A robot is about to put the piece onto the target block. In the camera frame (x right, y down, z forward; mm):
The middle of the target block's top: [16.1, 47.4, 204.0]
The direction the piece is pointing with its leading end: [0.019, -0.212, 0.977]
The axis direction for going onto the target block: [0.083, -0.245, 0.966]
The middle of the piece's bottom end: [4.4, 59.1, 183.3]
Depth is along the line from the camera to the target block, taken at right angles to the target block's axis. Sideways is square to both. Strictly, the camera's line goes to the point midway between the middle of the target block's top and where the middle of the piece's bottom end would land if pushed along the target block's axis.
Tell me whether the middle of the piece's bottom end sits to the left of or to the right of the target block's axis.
Left

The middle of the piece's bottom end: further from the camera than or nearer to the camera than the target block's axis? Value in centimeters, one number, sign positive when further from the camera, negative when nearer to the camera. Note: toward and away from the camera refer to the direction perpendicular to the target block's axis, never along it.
+0.7

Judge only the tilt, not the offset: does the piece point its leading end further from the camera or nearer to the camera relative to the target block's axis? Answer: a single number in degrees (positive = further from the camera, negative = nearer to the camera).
+2

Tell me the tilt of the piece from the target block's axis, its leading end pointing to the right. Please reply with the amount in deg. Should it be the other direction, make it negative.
-4
